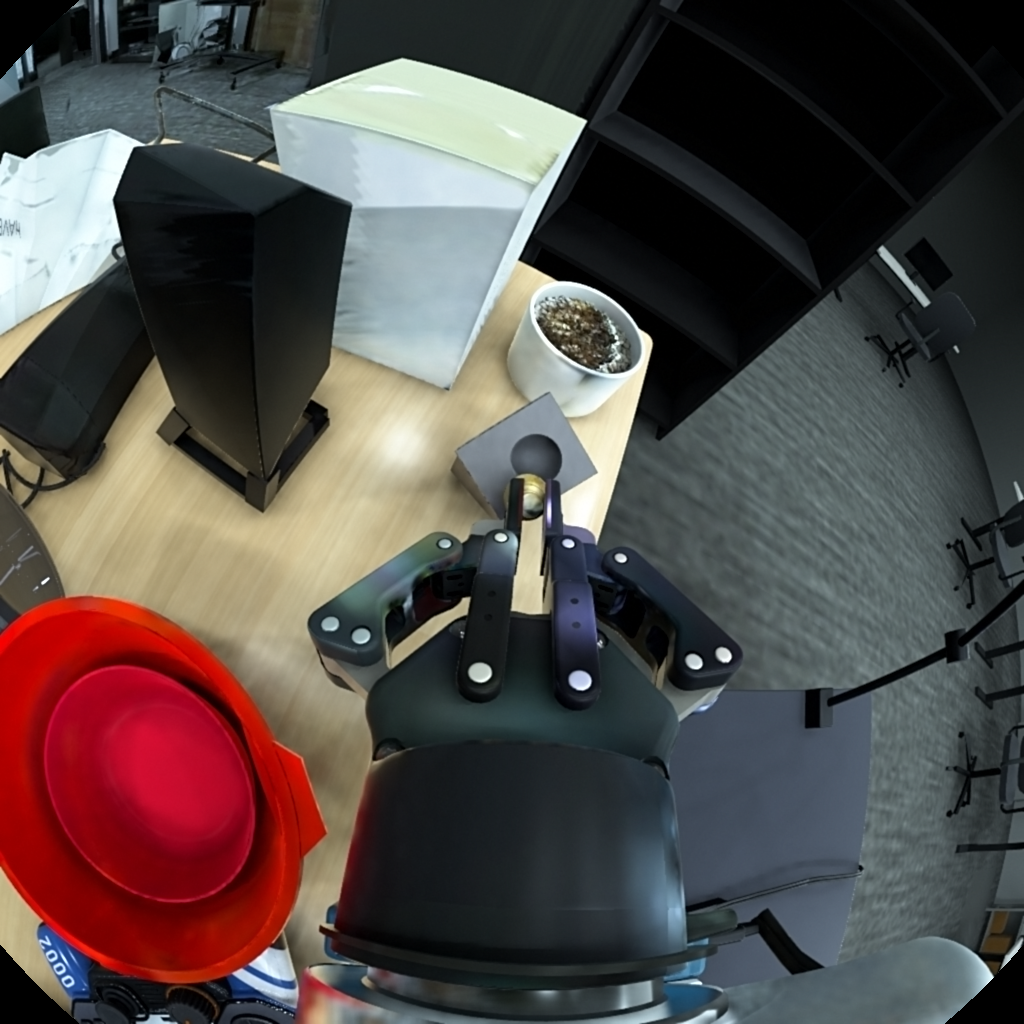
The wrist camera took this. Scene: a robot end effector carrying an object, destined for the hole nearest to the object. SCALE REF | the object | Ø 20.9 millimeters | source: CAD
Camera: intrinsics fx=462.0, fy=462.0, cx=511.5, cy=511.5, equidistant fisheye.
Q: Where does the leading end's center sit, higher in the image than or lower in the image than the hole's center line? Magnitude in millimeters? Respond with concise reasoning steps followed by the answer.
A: Leading end at x=526, y=497, hole at x=536, y=460
Gap along the axis ≈ 2.3 mm
Pushed straight in, it lands at x=526, y=496
Its miss has a component of 36.3 px down in the image
Scale that way ≈ 2.19 px/mm
Offset = 36.3 / 2.19 = 16.6 mm
So: Lower, 16.6 mm
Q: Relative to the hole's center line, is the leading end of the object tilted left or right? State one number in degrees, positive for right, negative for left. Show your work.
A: Leading end at x=526, y=497
20 mm back along its center line: x=529, y=502
If it were straight, that would be at x=527, y=507
The difference has a component of 1.2 px right
At about 2.46 px/mm, that's 1.2 / 2.46 = 0.5 mm
Its rear end leans asin(0.5 / 20) = 1° that way, so its leading end points left
So: -1
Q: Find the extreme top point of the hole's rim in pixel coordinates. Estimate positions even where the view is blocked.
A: x=536, y=433
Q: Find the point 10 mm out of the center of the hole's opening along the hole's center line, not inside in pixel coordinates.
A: x=537, y=463
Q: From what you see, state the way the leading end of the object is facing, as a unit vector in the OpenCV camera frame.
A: [-0.01, -0.14, 0.99]
